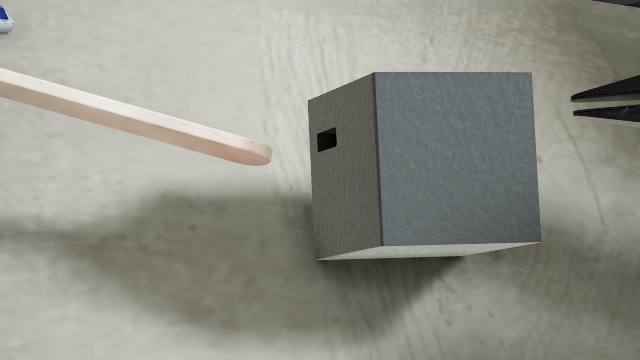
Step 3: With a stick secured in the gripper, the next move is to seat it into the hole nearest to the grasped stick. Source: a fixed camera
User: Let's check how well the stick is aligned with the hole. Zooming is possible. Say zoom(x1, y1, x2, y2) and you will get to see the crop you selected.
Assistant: zoom(120, 0, 440, 320)
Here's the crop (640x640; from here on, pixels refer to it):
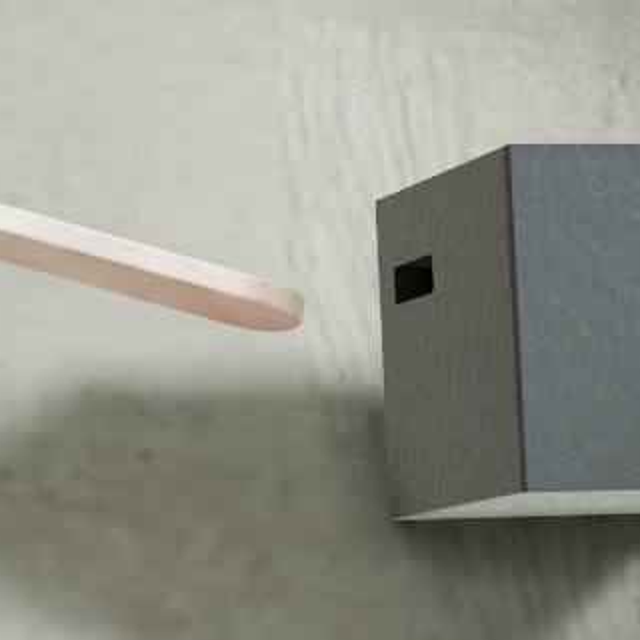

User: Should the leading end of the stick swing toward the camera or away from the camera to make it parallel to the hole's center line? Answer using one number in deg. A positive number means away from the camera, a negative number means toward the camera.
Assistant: -3

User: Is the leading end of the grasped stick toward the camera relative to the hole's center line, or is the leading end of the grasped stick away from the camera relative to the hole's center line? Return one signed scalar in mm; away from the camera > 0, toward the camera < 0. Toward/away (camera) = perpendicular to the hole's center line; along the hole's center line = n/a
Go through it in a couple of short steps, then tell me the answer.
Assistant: Leading end at (298,316), hole at (413,279)
Gap along the axis ≈ 16.9 mm
Pushed straight in, it lands at (414,315)
Its miss has a component of 0.6 px toward the camera
Scale that way ≈ 2.42 px/mm
Offset = 0.6 / 2.42 = 0.2 mm
=> -0.2

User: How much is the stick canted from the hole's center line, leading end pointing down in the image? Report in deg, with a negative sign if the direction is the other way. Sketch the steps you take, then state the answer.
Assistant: Leading end at (298,316)
30 mm back along its center line: (97,260)
If it were straight, that would be at (87,319)
The difference has a component of 58.6 px up in the image
At about 7.41 px/mm, that's 58.6 / 7.41 = 7.9 mm
Its rear end leans asin(7.9 / 30) = 15° that way, so its leading end points down in the image
=> 15

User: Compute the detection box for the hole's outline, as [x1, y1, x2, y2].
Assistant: [393, 253, 433, 305]

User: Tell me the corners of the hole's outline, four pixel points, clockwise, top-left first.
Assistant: (393,267), (431,253), (433,292), (395,305)

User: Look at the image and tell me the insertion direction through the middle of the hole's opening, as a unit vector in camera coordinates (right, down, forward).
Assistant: [0.94, -0.01, 0.33]

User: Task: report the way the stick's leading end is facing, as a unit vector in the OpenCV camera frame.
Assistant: [0.89, 0.25, 0.38]

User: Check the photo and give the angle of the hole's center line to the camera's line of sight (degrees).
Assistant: 70

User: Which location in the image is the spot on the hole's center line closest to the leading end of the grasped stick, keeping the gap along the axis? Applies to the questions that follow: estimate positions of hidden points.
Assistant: (297,280)
